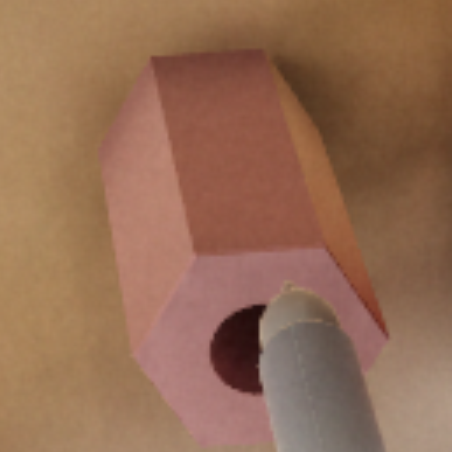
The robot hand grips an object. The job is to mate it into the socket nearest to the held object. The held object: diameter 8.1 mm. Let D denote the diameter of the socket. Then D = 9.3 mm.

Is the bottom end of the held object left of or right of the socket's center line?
Right
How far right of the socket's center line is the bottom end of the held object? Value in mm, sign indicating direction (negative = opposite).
3.7
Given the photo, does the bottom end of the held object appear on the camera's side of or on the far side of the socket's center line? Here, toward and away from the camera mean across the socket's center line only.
Camera's side
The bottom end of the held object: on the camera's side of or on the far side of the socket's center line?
Camera's side
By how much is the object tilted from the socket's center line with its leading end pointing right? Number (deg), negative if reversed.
1
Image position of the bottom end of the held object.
[287, 283]
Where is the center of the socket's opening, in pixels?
[261, 349]
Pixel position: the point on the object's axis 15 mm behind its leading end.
[309, 369]
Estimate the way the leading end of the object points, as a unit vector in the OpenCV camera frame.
[0.01, -0.50, 0.87]
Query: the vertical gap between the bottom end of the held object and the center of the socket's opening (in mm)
3.7
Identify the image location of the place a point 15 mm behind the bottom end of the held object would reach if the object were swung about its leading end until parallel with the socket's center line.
[311, 368]
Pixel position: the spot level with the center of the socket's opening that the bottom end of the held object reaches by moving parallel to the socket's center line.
[281, 263]
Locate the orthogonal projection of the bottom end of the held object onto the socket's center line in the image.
[266, 370]
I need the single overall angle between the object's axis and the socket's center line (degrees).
1
